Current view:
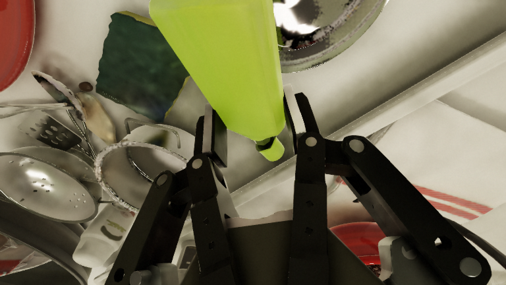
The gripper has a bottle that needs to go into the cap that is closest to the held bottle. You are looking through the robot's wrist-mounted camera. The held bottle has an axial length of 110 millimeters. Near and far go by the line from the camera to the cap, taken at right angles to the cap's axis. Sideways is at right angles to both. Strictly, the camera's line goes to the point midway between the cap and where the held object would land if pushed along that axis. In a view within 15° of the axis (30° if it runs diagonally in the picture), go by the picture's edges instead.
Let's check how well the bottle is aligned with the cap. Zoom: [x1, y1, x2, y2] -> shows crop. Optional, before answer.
[200, 80, 300, 180]
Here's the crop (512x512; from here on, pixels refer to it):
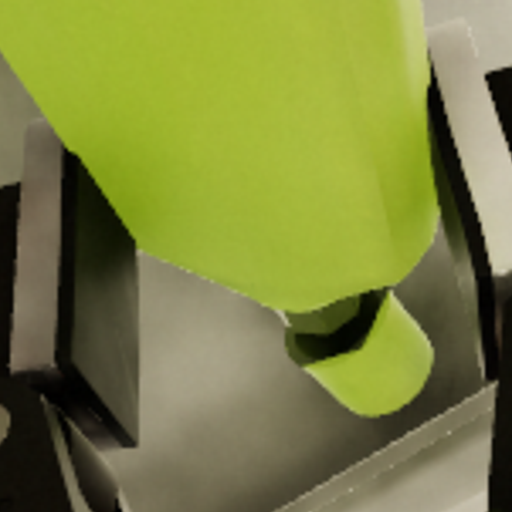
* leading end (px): (317, 294)
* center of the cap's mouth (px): (335, 317)
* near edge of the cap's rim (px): (359, 342)
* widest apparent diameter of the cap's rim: 100 px
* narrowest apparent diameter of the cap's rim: 64 px
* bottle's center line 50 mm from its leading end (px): (243, 104)
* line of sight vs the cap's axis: 50 deg
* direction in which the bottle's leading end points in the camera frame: [0.21, 0.41, 0.89]
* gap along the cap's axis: 6 mm
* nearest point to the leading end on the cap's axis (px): (316, 296)
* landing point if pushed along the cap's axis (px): (337, 315)
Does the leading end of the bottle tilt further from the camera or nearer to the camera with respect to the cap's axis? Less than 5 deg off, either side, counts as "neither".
further
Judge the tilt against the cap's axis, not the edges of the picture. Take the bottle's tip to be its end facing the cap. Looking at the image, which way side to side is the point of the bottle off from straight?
Left
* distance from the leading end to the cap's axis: 0 mm
